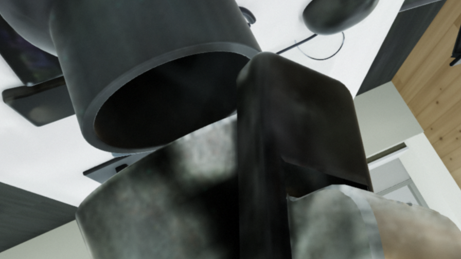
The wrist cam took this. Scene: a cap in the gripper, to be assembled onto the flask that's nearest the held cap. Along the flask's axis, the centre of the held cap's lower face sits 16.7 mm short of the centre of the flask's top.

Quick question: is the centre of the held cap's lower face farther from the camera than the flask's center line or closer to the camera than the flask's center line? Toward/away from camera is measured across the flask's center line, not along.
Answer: Closer
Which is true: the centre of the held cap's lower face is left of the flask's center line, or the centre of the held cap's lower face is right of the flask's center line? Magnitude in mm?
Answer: 1 mm left
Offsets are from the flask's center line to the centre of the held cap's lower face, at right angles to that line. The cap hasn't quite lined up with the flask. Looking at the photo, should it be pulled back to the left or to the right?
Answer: It should be pulled back to the right.
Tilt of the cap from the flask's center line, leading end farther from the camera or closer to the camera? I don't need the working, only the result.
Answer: Closer
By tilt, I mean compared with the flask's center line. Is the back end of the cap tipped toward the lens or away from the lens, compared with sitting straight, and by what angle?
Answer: Away from the lens, 6°
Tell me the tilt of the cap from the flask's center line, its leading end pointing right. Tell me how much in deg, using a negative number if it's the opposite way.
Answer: -3
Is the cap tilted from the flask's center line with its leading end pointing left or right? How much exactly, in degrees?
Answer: 3° left
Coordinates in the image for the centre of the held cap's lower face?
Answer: (198, 164)
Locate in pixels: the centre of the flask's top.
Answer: (180, 107)
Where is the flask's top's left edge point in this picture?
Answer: (87, 145)
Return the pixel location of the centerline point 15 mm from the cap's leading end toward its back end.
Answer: (228, 226)
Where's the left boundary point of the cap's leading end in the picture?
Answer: (83, 219)
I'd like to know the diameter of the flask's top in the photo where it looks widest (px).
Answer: 199
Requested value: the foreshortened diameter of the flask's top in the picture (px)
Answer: 89
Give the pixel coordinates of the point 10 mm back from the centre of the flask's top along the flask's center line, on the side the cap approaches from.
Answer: (194, 142)
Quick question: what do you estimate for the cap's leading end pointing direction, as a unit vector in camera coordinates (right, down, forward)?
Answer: [-0.43, -0.87, 0.23]
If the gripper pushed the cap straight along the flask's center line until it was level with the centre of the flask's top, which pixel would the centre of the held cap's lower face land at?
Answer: (173, 103)
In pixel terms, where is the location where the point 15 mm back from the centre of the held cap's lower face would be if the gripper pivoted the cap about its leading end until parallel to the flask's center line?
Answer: (224, 227)
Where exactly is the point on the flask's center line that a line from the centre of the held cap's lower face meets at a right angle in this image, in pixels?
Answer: (205, 167)
